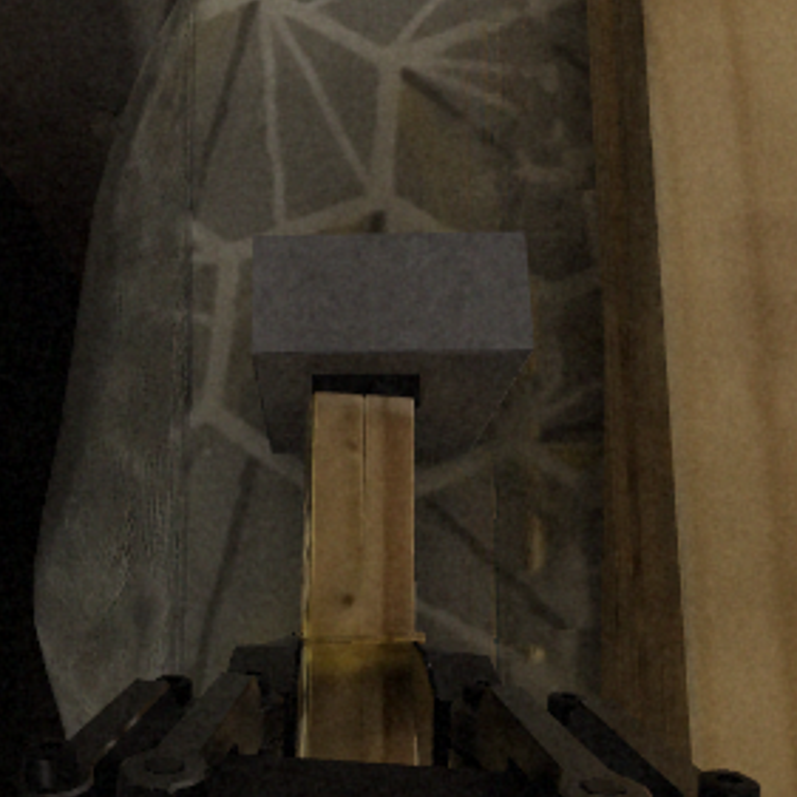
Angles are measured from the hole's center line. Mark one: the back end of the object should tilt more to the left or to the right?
right

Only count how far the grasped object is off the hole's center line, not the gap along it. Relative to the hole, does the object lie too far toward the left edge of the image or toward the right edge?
It lies too far toward the left edge.

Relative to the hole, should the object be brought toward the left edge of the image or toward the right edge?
It should be brought toward the right edge.

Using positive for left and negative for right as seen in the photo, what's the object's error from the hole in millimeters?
+1.6 mm

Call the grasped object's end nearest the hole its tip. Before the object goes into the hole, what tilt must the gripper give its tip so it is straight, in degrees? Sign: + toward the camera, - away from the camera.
+2°
